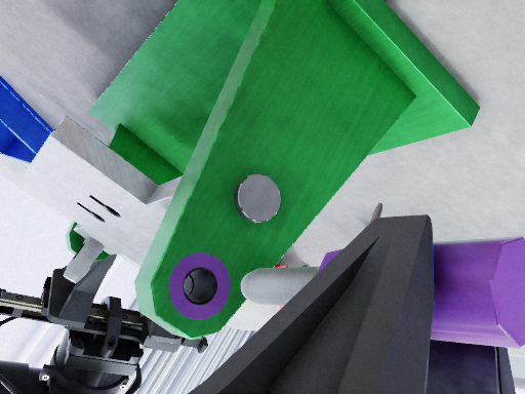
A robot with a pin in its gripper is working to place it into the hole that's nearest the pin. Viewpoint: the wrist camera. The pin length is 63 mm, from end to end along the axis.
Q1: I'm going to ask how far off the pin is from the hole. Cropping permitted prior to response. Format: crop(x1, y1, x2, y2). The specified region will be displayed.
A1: crop(150, 200, 340, 390)
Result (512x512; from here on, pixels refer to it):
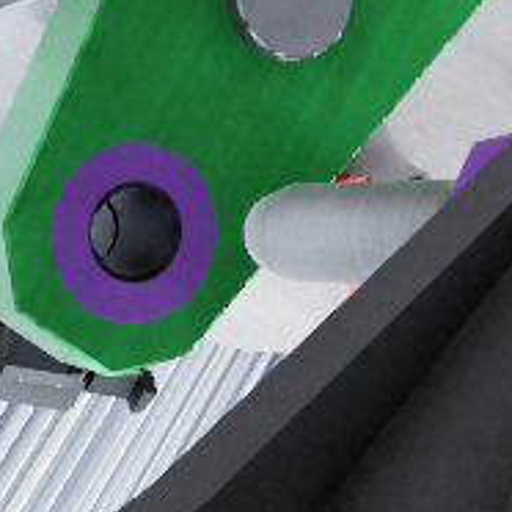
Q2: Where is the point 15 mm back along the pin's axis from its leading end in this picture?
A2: [385, 234]
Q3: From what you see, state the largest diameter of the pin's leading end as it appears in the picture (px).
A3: 80 px
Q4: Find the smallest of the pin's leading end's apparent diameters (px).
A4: 64 px
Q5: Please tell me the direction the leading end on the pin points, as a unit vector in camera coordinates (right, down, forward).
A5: [-0.60, 0.12, 0.79]
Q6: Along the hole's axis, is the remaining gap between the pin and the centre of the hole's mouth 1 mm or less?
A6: no
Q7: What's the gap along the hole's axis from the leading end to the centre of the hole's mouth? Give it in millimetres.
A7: 29.0 mm
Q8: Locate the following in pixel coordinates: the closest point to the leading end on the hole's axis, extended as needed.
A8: [265, 235]
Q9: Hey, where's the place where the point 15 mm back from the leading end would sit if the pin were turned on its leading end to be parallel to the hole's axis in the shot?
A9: [362, 234]
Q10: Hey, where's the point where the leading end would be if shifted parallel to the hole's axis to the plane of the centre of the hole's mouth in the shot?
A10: [140, 229]
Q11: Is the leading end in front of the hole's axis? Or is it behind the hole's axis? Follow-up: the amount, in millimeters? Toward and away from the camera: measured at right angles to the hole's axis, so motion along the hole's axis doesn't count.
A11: behind, 0.5 mm
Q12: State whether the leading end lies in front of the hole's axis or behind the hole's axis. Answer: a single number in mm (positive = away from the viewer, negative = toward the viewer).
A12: 0.5
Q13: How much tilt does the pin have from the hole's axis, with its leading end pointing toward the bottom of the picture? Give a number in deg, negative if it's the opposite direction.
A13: 0
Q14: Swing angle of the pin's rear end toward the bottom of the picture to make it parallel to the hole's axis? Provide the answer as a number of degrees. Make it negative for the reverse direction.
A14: 0
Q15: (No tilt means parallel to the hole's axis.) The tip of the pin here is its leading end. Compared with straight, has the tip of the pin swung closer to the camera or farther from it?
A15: closer
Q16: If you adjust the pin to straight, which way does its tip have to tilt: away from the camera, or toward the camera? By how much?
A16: Away from the camera, 8 degrees
